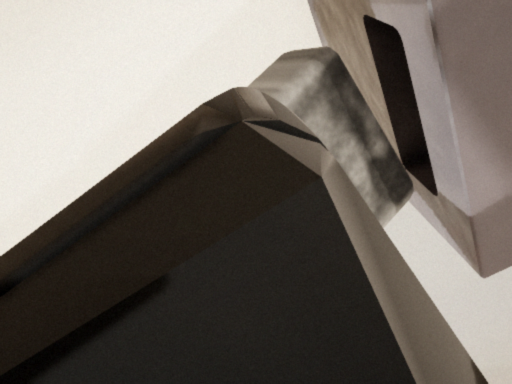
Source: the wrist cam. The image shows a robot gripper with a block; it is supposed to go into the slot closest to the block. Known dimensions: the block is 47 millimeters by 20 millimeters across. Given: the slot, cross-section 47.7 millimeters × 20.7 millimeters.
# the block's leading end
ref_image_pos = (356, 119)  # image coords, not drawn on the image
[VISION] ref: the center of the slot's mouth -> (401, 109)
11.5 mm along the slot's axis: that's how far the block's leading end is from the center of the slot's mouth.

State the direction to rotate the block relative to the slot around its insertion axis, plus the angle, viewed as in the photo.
clockwise, 6°

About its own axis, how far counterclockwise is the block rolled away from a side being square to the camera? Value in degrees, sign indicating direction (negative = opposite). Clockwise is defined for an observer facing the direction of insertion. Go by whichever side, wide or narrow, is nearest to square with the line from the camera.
-30

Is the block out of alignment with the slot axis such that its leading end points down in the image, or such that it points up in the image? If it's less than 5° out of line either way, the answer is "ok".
up

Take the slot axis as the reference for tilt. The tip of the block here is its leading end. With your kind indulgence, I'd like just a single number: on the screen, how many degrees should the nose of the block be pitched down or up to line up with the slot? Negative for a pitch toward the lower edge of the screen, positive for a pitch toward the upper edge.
-19°

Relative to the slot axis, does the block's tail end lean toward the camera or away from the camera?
toward

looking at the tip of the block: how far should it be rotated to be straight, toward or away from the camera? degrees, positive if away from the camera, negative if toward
-15°

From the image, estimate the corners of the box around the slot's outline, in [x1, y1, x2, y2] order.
[360, 12, 439, 200]

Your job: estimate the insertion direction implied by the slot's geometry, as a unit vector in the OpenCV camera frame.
[0.90, -0.43, -0.02]

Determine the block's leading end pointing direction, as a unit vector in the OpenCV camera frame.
[0.69, -0.69, 0.22]

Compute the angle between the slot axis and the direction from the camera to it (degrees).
72°

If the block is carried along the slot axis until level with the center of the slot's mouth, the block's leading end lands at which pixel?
(397, 99)

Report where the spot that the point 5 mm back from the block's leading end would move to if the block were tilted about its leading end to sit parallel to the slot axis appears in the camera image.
(338, 127)

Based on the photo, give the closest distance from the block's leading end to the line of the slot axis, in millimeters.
2.6 mm
